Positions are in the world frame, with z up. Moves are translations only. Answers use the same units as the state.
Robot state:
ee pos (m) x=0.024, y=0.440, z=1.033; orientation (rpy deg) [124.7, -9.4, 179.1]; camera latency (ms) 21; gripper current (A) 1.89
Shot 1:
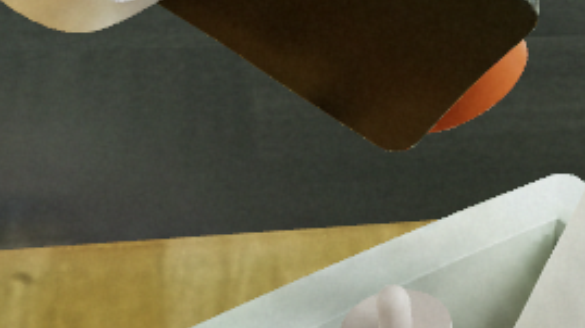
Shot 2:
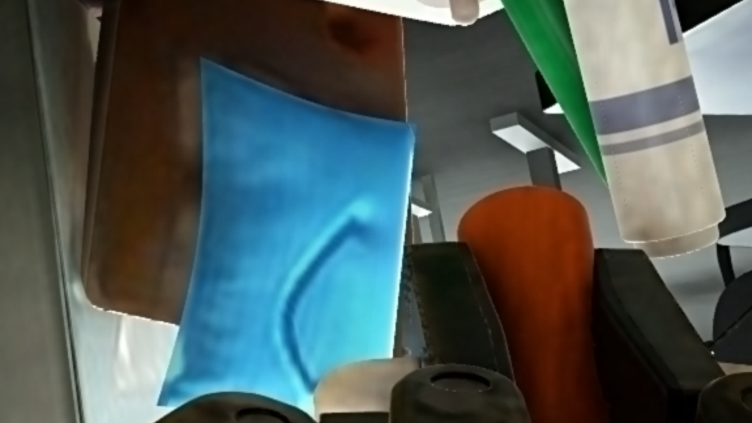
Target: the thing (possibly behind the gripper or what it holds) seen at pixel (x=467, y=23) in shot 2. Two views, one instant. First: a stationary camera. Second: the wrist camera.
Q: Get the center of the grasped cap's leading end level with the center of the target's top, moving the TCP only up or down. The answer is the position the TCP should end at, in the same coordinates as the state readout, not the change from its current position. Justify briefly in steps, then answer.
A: Now at x=0.024, y=0.440, z=1.033
Move by x=0.000, y=0.000, z=-0.025
x: 0.024 + 0.000 = 0.024
y: 0.440 + 0.000 = 0.440
z: 1.033 - 0.025 = 1.008
Answer: x=0.024, y=0.440, z=1.008
